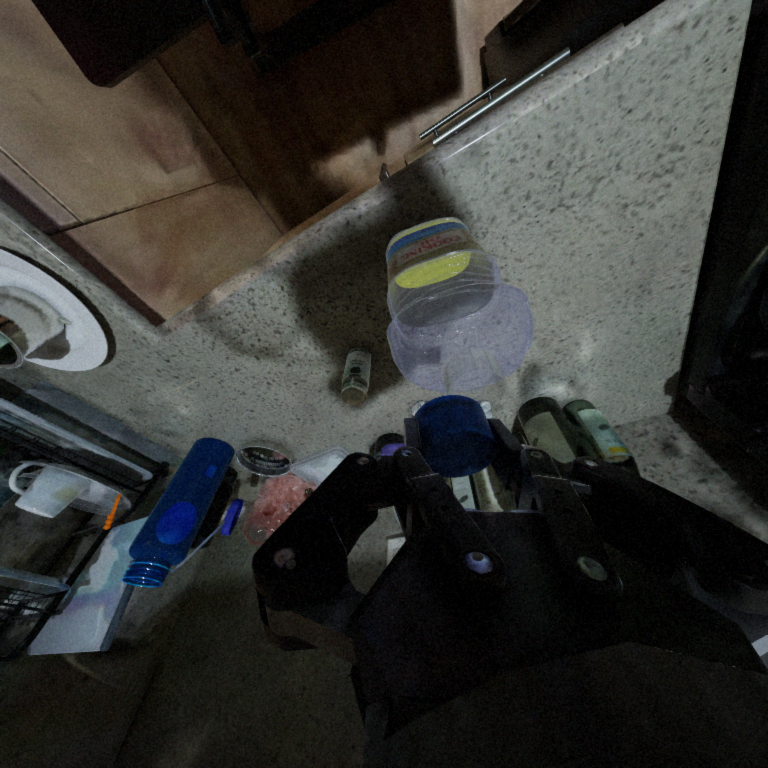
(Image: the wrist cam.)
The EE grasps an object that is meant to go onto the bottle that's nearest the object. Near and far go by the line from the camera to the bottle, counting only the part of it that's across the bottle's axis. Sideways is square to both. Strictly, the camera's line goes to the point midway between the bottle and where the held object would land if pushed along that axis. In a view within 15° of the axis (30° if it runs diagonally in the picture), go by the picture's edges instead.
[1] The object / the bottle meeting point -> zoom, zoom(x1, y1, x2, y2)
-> zoom(300, 300, 530, 530)
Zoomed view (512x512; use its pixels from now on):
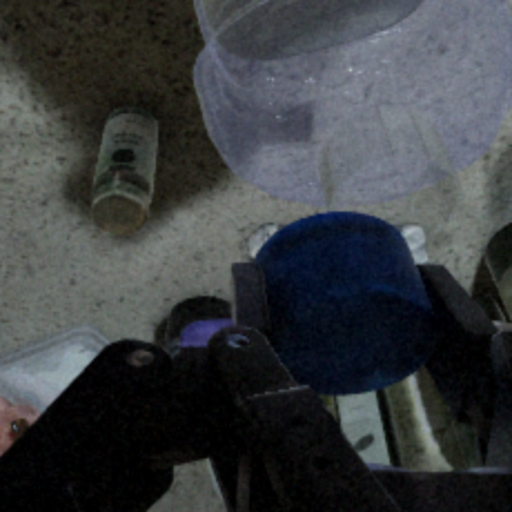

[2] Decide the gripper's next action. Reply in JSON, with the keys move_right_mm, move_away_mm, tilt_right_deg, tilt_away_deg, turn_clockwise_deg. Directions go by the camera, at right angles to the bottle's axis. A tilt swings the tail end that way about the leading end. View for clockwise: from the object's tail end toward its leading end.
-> {"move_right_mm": 20.7, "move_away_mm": -1.0, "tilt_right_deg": -2, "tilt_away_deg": 0, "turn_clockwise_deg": 0}
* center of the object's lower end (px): [329, 265]
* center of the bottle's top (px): [394, 205]
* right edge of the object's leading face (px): [409, 246]
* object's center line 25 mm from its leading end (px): [347, 345]
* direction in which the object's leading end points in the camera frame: [-0.01, -0.67, 0.75]
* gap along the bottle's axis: 14.9 mm
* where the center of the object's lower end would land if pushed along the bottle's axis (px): [321, 225]
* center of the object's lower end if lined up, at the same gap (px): [408, 245]
